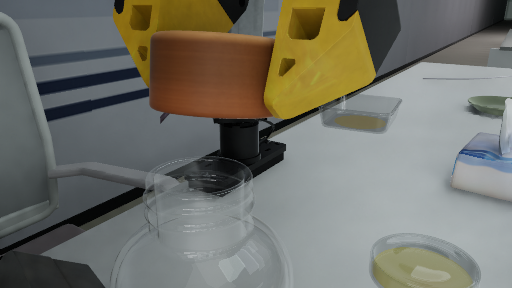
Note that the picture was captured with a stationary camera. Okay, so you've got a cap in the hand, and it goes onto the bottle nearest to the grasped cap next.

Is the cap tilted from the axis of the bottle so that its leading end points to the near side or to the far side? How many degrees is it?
near side, 8°

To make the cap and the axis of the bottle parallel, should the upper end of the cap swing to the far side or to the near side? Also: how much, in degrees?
near side, 8°

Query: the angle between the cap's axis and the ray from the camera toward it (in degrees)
84°

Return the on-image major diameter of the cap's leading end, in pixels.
132 px

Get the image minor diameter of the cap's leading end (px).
14 px

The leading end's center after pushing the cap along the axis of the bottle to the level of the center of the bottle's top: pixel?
(217, 149)

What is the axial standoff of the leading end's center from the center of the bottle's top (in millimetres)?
15 mm

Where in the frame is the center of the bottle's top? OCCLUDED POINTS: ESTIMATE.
(199, 173)

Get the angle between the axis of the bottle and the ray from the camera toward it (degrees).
67°

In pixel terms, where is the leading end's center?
(216, 110)

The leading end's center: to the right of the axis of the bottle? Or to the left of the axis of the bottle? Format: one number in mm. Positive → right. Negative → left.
7

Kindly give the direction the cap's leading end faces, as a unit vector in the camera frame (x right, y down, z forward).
[-0.06, 0.98, 0.18]

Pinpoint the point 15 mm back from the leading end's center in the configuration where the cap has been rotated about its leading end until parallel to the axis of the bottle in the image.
(215, 71)

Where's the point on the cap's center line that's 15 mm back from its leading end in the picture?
(218, 70)

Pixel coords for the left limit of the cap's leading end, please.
(149, 107)

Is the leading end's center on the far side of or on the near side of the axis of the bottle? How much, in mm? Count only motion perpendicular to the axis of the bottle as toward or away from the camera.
far side, 24 mm

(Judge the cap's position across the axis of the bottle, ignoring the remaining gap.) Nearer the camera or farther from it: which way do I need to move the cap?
Nearer the camera.
